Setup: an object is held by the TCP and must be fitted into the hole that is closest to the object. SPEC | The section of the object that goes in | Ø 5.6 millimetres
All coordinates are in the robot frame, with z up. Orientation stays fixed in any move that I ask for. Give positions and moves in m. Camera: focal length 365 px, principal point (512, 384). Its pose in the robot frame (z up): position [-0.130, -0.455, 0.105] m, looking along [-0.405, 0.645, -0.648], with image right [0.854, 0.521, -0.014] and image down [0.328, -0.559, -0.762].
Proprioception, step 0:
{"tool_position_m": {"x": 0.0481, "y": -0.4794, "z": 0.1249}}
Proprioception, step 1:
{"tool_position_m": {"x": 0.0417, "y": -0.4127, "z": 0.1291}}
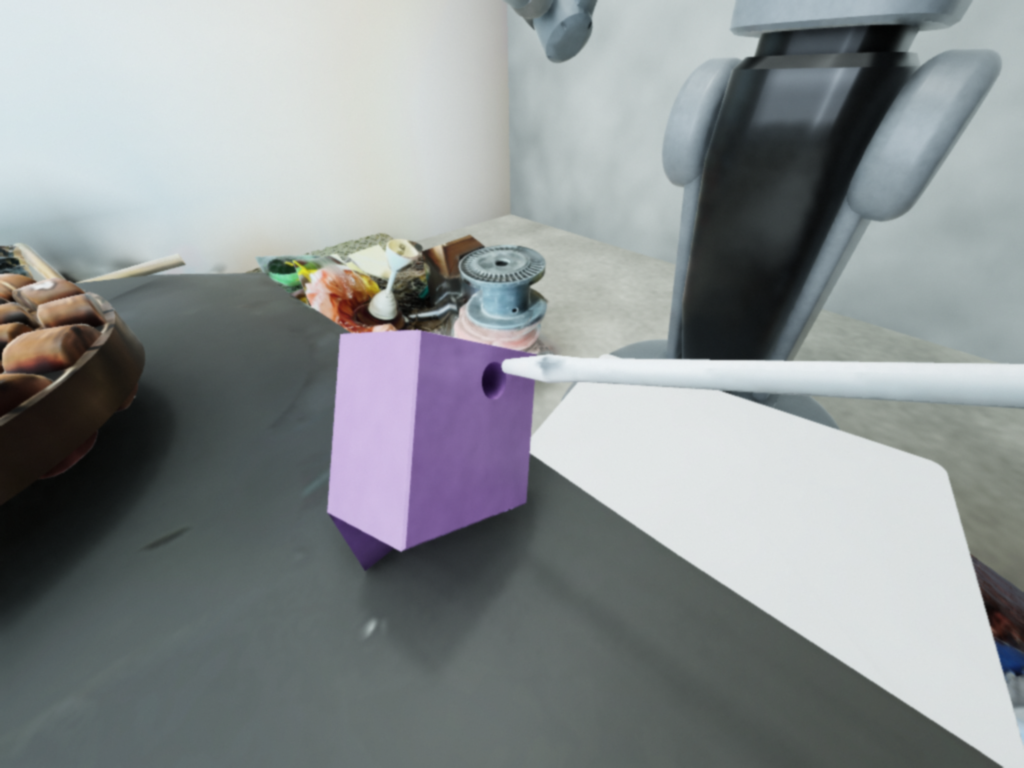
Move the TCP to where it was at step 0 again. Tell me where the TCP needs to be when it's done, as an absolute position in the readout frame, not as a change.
{"x": 0.0481, "y": -0.4794, "z": 0.1249}
